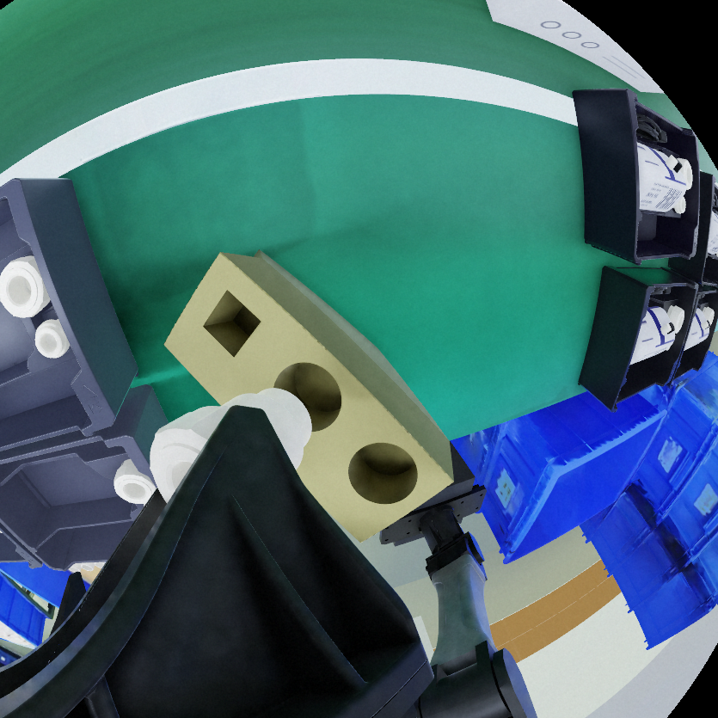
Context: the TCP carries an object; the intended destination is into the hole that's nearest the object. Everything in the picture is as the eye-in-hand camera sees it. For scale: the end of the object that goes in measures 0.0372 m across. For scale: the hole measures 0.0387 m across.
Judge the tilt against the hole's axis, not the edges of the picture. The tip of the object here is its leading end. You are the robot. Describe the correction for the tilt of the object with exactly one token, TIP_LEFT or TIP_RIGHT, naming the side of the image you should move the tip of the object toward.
TIP_LEFT

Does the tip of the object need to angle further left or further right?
Further left

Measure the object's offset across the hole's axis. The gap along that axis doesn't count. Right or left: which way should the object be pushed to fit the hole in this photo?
It should be pushed to the left.

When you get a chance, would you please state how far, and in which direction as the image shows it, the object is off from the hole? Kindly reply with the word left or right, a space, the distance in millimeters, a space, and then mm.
right 1.6 mm

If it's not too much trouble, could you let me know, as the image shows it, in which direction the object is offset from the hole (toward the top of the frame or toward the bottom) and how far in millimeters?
Toward the top of the frame, 1.8 mm

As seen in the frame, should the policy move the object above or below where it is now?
Below

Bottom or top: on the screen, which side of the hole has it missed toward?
top

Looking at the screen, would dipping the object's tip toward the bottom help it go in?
Yes

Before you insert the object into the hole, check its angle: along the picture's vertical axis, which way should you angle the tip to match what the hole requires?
Down
